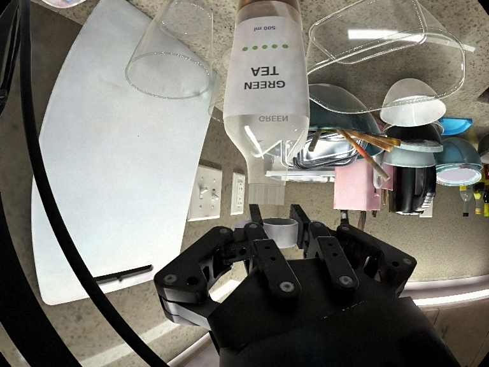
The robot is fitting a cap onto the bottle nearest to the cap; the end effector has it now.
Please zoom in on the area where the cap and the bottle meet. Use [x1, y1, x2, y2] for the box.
[220, 180, 320, 280]
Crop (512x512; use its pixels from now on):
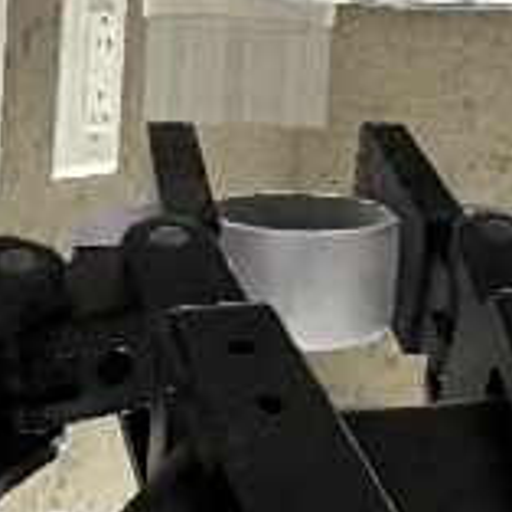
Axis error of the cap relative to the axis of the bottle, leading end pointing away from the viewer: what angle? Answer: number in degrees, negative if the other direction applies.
-5
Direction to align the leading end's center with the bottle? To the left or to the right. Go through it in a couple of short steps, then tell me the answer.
Leading end at (297, 211), bottle at (232, 123)
Gap along the axis ≈ 12.7 mm
Pushed straight on, it lands at (303, 124)
Its miss has a component of 70.6 px to the right
Scale that way ≈ 7.05 px/mm
Offset = 70.6 / 7.05 = 10.0 mm
Answer: left
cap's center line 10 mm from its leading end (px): (294, 276)
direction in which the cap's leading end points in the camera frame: [0.03, -1.00, -0.02]
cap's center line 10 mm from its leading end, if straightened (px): (292, 277)
